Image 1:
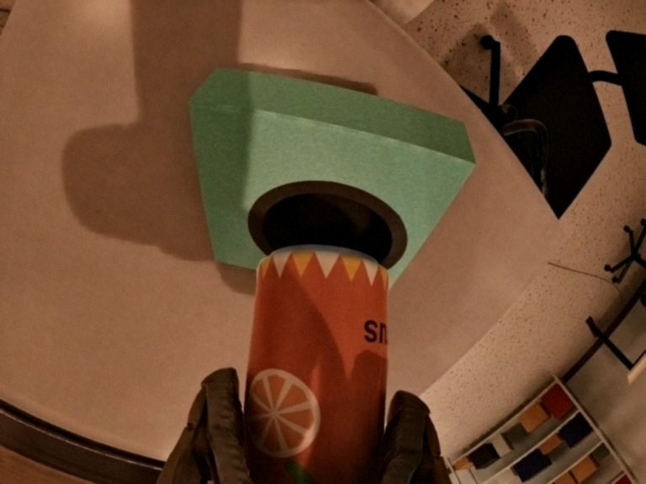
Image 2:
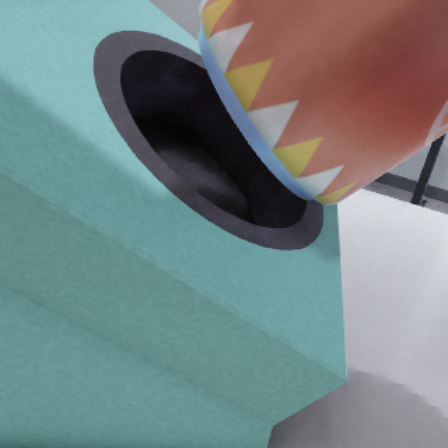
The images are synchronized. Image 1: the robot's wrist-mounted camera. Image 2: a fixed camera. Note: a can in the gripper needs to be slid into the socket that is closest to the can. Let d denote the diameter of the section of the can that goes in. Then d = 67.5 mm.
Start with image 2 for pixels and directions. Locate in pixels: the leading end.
(258, 120)

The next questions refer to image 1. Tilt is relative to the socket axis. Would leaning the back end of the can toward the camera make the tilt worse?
No

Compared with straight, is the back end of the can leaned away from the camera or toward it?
Away from the camera

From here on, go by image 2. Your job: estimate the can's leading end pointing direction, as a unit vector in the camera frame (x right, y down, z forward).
[-0.78, 0.45, 0.43]

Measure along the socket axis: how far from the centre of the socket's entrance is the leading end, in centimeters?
1.05 cm

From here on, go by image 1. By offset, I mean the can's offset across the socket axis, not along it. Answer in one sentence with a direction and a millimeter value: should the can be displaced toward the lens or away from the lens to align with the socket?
It should be displaced 5.1 mm toward the lens.

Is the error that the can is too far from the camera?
Yes

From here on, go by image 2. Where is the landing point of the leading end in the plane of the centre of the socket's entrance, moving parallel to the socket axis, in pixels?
(237, 145)

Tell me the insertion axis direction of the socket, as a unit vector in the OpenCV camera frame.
[-0.60, 0.49, 0.63]

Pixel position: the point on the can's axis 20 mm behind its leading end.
(315, 75)

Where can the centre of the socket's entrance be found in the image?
(223, 137)

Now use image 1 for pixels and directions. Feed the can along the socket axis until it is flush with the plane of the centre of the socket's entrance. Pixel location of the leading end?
(326, 245)

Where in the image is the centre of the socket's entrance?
(326, 239)

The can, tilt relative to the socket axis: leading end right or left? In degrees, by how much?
6 degrees left

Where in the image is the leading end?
(323, 262)

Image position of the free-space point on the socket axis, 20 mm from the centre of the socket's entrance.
(320, 272)
